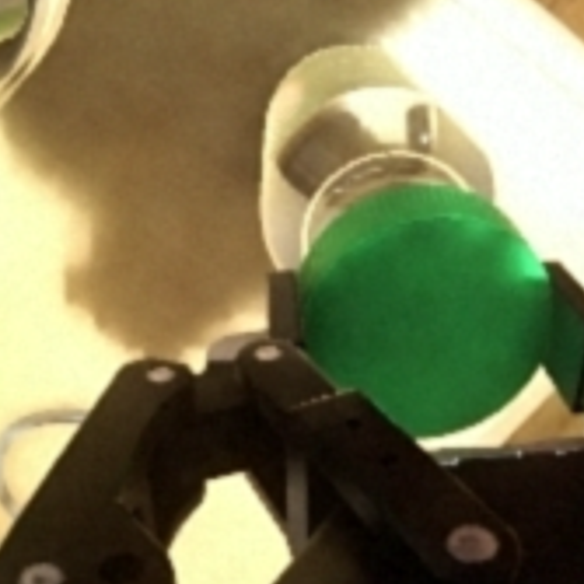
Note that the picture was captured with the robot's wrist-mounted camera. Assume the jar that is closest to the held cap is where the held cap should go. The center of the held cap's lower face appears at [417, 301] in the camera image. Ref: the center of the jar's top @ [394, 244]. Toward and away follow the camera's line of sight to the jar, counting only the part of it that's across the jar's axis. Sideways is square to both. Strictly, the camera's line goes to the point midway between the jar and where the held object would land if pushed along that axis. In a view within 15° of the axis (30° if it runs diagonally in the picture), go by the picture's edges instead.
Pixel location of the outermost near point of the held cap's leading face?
[377, 193]

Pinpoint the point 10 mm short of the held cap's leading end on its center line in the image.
[425, 322]

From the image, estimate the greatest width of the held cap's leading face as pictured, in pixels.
246

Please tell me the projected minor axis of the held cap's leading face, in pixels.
211

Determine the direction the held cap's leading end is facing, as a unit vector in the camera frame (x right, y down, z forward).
[-0.03, -0.39, 0.92]

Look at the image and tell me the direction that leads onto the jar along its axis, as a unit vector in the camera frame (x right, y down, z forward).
[-0.01, -0.39, 0.92]

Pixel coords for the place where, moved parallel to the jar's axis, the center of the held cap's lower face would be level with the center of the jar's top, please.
[392, 234]

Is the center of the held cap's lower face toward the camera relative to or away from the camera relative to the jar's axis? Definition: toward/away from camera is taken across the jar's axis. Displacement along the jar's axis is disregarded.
Toward
